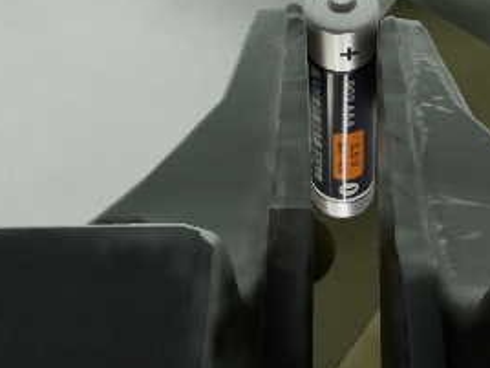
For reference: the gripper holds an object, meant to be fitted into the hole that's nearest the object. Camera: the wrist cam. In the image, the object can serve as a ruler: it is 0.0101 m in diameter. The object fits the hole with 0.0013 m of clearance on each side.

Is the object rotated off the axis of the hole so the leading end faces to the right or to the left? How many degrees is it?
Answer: left, 1.7°
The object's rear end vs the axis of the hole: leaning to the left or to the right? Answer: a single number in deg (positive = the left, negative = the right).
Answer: -1.7
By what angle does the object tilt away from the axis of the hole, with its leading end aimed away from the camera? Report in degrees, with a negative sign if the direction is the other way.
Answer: -7.8
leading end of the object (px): [342, 191]
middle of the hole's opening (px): [299, 250]
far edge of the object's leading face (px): [339, 165]
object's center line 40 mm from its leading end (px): [341, 16]
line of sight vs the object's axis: 34.8°
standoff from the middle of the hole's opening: 21 mm
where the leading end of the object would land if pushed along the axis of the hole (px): [345, 248]
